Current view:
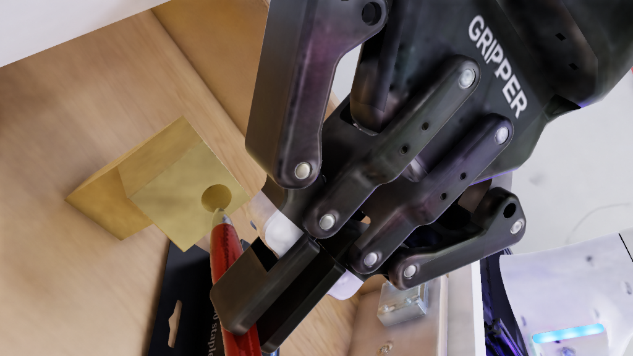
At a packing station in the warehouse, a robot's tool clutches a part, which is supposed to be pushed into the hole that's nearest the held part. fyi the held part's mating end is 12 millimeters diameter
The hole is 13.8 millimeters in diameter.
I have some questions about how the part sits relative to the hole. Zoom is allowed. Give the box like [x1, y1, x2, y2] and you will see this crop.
[170, 150, 300, 280]
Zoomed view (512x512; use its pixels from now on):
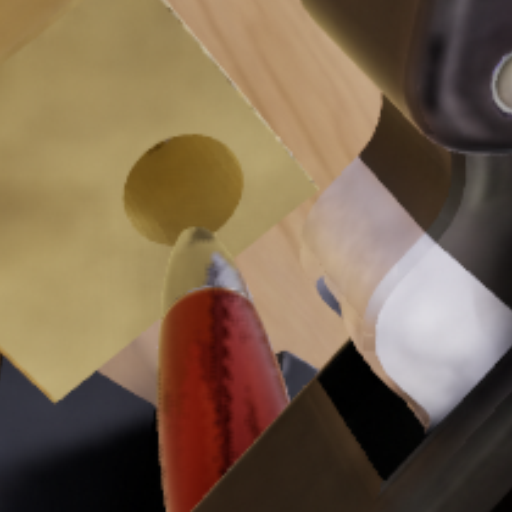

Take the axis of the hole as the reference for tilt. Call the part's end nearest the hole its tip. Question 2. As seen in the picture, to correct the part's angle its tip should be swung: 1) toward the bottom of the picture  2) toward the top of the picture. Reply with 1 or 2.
1

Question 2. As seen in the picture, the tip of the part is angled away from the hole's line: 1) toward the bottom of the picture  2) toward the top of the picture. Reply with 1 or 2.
2

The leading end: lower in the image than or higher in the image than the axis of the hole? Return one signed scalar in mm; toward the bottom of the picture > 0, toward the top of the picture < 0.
2

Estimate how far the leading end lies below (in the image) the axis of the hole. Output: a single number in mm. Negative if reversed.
2

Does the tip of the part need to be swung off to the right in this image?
No.

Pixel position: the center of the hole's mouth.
(184, 190)

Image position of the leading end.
(195, 239)

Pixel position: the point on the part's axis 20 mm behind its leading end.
(214, 355)

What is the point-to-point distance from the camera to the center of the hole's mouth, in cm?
22.4 cm

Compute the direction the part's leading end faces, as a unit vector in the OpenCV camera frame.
[-0.26, -0.53, 0.81]

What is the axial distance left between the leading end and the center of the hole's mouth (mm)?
9

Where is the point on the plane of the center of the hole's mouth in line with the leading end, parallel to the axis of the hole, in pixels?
(173, 205)
